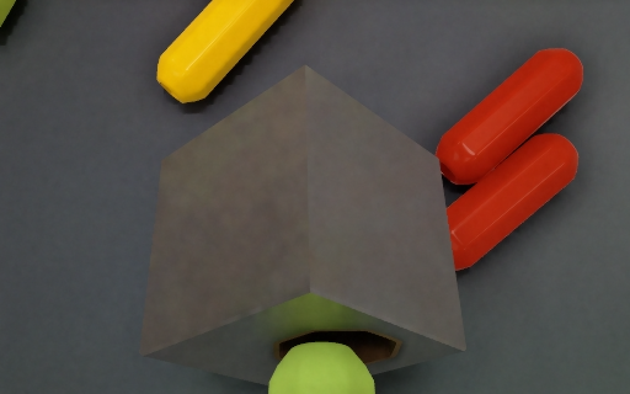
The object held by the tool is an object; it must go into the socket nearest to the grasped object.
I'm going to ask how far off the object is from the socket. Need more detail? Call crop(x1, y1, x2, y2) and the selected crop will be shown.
crop(170, 134, 430, 394)
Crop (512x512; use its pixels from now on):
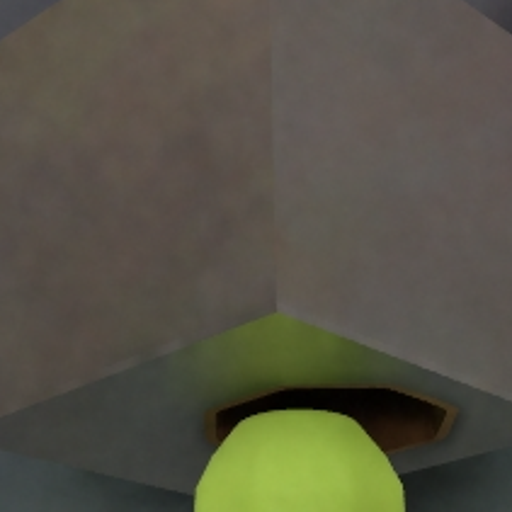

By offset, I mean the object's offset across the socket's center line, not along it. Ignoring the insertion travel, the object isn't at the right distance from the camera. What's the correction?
Move it farther from the camera.

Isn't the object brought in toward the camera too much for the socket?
Yes

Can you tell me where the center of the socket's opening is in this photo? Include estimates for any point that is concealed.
(329, 425)

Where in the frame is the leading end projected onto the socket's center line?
(329, 439)

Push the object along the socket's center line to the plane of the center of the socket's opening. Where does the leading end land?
(297, 411)
